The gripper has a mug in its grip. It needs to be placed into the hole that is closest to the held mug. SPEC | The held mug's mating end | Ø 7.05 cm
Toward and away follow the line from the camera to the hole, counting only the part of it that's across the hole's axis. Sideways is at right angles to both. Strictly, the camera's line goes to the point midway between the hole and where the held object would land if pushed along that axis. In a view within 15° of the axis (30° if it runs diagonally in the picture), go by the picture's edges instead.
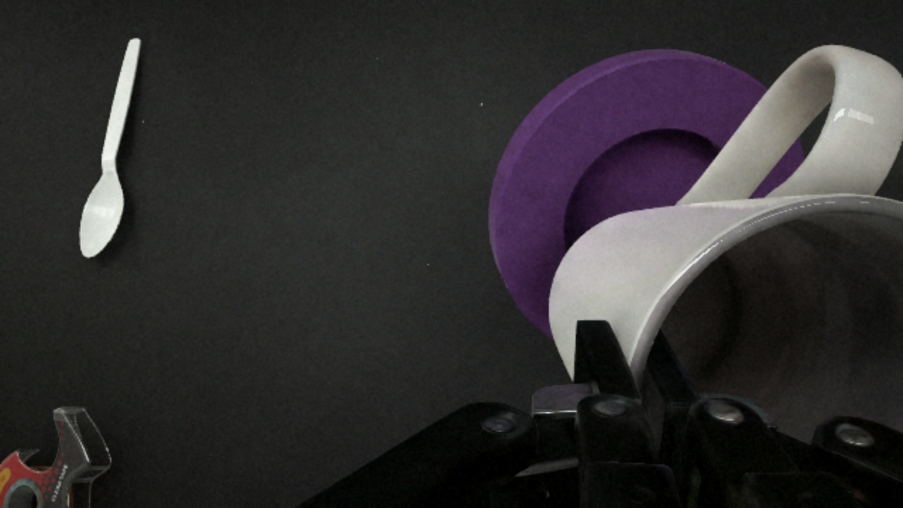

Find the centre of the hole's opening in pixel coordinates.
(654, 220)
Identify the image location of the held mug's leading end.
(644, 306)
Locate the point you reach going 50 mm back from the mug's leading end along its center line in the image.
(693, 334)
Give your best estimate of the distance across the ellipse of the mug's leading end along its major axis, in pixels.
194 px
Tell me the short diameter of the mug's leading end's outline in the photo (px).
186 px
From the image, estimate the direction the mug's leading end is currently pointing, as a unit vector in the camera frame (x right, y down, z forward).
[-0.04, -0.10, 0.99]
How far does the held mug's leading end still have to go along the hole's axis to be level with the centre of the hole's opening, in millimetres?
28.3 mm
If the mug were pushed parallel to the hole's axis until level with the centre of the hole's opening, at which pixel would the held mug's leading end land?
(617, 273)
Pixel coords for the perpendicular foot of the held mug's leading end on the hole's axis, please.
(685, 248)
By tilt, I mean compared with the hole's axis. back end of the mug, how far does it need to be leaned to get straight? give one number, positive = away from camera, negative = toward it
+17°
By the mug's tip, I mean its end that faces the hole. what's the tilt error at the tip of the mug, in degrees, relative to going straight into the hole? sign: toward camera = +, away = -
-17°
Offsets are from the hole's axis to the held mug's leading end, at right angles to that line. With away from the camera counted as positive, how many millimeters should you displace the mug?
-6.7 mm
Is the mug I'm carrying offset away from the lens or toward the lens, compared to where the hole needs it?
It's offset away from the lens.
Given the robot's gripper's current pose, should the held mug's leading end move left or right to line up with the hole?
right
